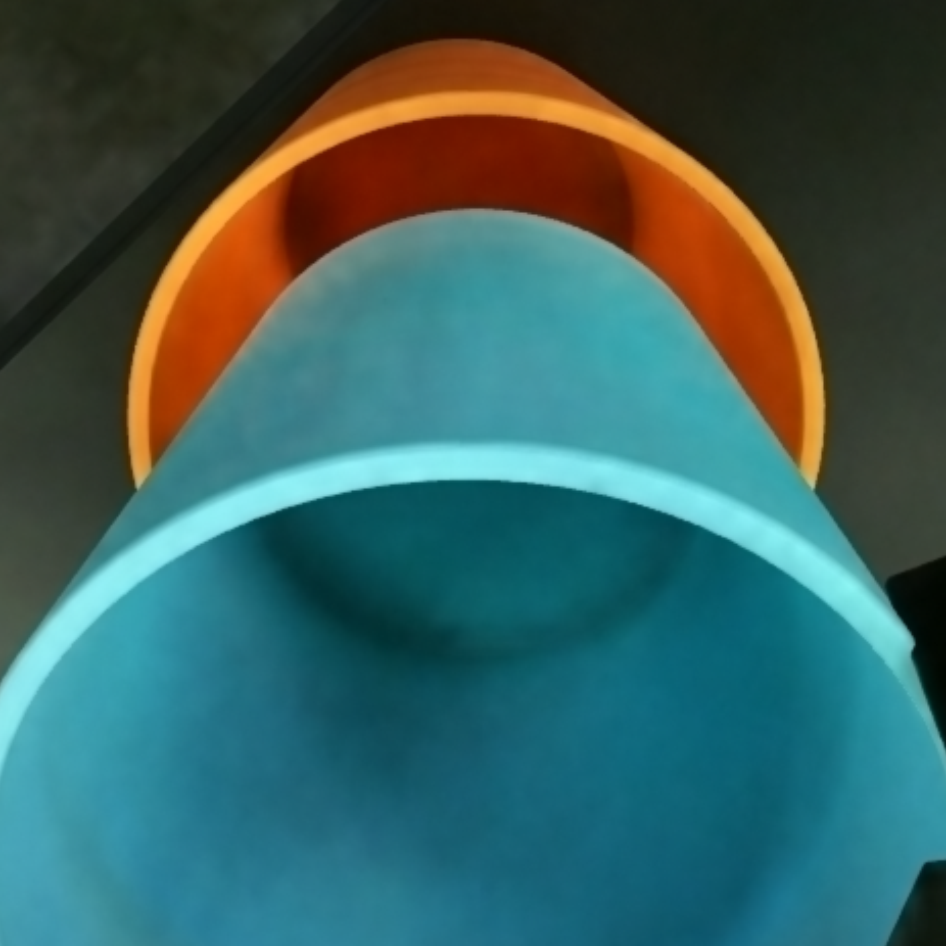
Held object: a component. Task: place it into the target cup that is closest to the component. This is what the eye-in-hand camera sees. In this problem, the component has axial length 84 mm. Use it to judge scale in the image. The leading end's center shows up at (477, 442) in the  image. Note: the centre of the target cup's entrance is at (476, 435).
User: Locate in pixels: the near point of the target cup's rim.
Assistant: (451, 113)

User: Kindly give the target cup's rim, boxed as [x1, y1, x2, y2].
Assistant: [152, 116, 803, 719]

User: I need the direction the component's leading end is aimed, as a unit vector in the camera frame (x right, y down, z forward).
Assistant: [0.04, -0.44, 0.90]

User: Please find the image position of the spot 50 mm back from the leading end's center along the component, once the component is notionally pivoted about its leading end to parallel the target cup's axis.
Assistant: (494, 659)

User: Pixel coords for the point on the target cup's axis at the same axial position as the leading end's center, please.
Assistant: (477, 450)

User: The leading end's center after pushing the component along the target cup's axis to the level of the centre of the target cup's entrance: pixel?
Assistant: (476, 427)

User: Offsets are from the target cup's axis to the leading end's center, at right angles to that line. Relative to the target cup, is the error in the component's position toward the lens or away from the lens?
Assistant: Toward the lens

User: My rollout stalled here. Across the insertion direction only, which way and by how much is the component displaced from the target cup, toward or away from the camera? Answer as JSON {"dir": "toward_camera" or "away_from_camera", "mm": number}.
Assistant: {"dir": "toward_camera", "mm": 1}

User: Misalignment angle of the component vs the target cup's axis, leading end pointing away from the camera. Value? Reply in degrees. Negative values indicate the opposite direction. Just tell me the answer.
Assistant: -2

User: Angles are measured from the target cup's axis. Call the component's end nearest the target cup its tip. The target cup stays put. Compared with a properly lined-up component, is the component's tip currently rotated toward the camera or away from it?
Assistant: The tip is rotated 2° toward the camera.

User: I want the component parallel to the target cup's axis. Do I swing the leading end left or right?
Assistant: left

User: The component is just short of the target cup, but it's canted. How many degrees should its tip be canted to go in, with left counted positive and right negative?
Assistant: +2°
